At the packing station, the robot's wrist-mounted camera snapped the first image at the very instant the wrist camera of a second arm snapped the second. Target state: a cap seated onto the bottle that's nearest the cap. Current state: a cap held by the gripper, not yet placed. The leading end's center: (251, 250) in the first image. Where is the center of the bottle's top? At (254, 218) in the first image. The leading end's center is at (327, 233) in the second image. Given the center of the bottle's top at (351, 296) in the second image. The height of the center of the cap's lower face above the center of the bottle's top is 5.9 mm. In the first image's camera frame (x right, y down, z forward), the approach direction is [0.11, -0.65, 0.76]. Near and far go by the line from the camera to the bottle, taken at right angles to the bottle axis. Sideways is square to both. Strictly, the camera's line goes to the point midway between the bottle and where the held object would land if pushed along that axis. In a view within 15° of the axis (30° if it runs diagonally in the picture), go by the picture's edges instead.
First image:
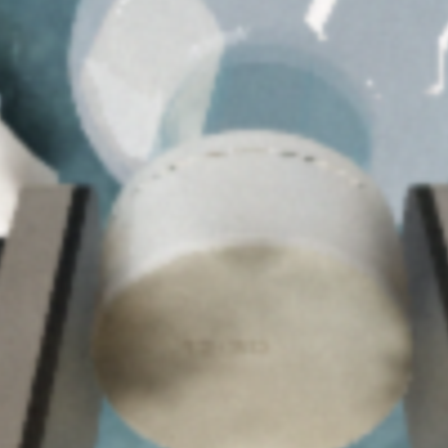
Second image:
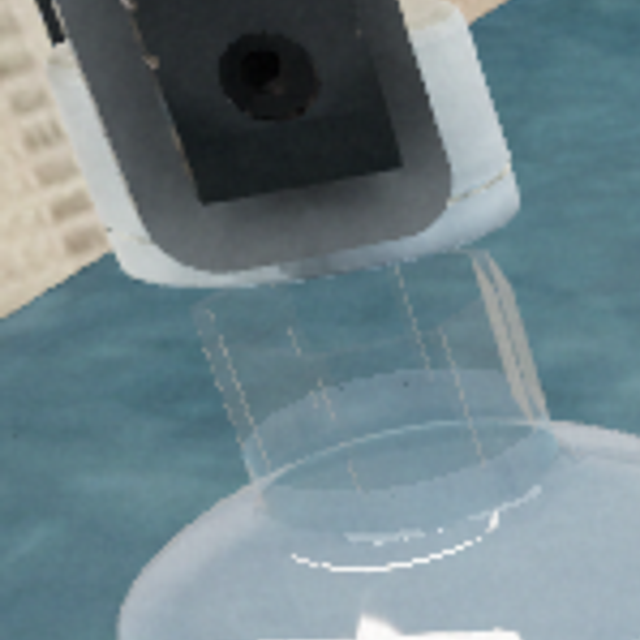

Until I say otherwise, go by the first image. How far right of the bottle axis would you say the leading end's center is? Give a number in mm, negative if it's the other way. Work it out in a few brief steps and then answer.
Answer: Leading end at (251, 250), bottle at (254, 218)
Gap along the axis ≈ 5.9 mm
Pushed straight on, it lands at (256, 217)
Its miss has a component of 2.3 px right
Scale that way ≈ 8.94 px/mm
Offset = 2.3 / 8.94 = 0.3 mm
Answer: 0.3
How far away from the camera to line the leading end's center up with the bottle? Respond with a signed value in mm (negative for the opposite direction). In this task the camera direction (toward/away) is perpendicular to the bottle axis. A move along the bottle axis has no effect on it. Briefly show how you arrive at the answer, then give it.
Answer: The first image: leading end at (251, 250), bottle at (254, 218)
The second image: leading end at (327, 233), bottle at (351, 296)
Let g be the gap along the axis, d the offset away from the first image's camera, and s the offset to the right in the first image
s ≈ 0.3 mm
In the first image it looks 3.5 mm out along the axis: 0.62 g + 0.79 d = 3.5
In the second image it looks 5.6 mm out along the axis: 0.93 g - 0.01 d + 0.36 s = 5.6
Solving: g = 5.9 mm, d = -0.2 mm
Answer: 0.2
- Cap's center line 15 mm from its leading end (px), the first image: (252, 350)
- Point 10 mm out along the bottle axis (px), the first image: (244, 276)
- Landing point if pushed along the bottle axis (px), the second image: (348, 296)
